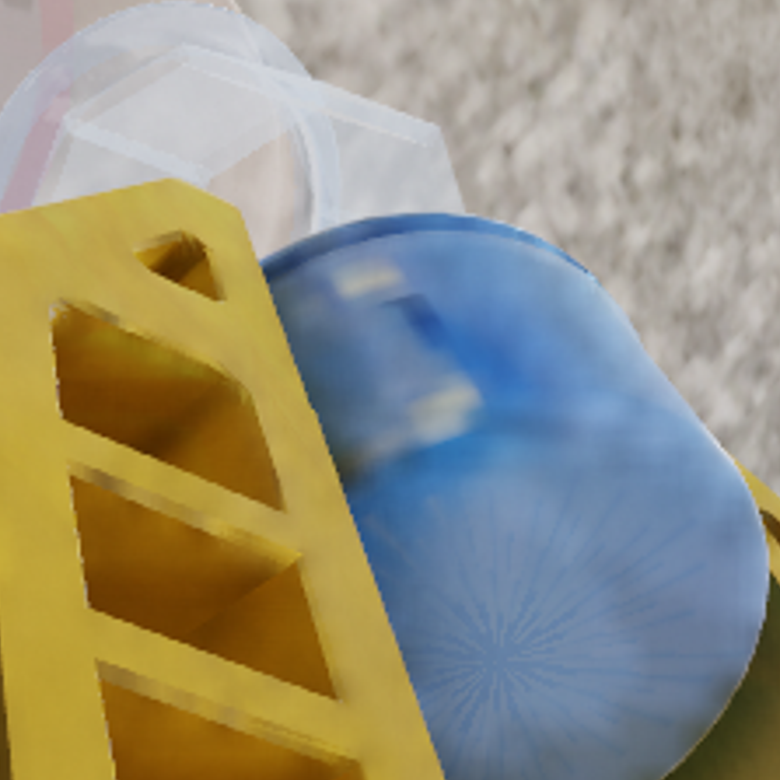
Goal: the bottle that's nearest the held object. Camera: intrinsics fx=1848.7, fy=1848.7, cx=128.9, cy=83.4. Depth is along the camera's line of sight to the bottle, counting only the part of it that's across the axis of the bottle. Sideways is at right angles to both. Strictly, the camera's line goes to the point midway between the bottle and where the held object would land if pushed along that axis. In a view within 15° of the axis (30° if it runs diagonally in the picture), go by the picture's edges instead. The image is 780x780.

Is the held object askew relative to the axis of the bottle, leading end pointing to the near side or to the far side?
far side
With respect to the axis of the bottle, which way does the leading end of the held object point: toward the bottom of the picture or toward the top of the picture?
up
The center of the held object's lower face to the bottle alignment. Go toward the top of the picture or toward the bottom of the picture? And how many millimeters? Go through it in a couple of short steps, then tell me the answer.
Leading end at (380, 443), bottle at (321, 294)
Gap along the axis ≈ 7.6 mm
Pushed straight on, it lands at (301, 403)
Its miss has a component of 106.5 px toward the bottom of the picture
Scale that way ≈ 15.92 px/mm
Offset = 106.5 / 15.92 = 6.7 mm
Answer: up, 6.7 mm
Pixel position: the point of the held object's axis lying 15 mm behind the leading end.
(470, 609)
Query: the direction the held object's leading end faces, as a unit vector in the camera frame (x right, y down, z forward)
[-0.19, -0.41, 0.89]
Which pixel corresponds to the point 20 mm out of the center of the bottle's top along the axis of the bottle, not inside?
(553, 394)
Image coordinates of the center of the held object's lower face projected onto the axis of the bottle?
(401, 329)
